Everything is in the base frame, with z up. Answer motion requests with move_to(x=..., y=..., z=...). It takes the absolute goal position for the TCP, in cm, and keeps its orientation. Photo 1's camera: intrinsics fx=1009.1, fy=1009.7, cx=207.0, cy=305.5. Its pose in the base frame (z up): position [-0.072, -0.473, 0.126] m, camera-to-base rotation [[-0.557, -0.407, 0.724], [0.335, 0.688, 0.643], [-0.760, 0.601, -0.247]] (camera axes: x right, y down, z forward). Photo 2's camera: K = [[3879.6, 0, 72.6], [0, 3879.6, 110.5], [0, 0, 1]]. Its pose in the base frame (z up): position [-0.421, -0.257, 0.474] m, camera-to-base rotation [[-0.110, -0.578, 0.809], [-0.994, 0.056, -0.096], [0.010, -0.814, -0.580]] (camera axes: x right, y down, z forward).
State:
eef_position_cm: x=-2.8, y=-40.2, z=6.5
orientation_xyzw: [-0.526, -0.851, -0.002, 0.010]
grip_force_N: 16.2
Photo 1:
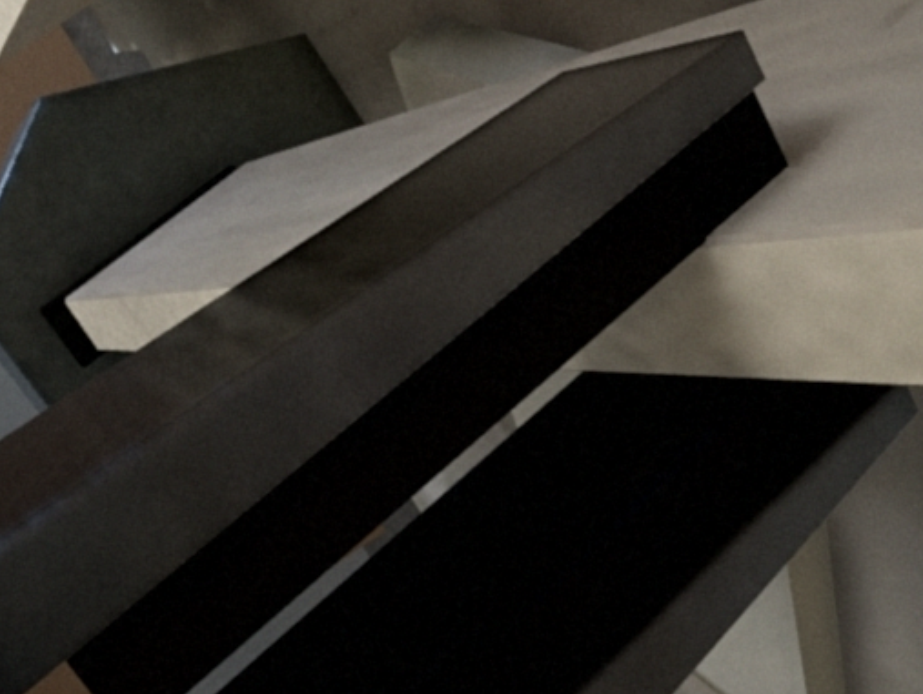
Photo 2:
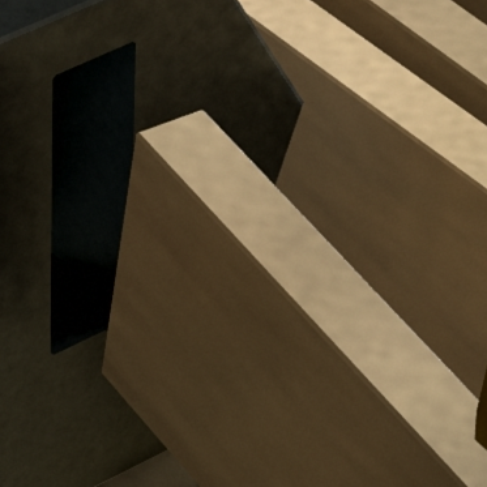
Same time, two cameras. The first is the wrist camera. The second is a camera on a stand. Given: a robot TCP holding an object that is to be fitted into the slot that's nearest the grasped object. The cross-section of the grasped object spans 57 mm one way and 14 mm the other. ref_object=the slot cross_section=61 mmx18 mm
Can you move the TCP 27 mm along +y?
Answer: move_to(x=-2.8, y=-37.5, z=6.5)

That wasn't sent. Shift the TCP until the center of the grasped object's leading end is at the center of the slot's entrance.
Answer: move_to(x=-1.6, y=-39.3, z=6.6)

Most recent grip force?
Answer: 16.2 N
